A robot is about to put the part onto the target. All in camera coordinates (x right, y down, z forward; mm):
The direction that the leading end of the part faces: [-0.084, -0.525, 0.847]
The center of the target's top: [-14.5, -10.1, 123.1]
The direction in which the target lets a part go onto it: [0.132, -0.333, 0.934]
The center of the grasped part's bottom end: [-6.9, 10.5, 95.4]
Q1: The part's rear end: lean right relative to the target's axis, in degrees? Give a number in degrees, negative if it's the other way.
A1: 12

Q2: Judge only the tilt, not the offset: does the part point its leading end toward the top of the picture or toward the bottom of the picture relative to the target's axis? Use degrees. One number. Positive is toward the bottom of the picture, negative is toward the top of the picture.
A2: -12

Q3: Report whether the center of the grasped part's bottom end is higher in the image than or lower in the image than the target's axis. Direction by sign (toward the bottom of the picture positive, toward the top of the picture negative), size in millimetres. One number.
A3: 10.0

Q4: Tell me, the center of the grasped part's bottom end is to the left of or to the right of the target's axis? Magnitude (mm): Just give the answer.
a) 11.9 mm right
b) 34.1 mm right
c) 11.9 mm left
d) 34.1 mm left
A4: a
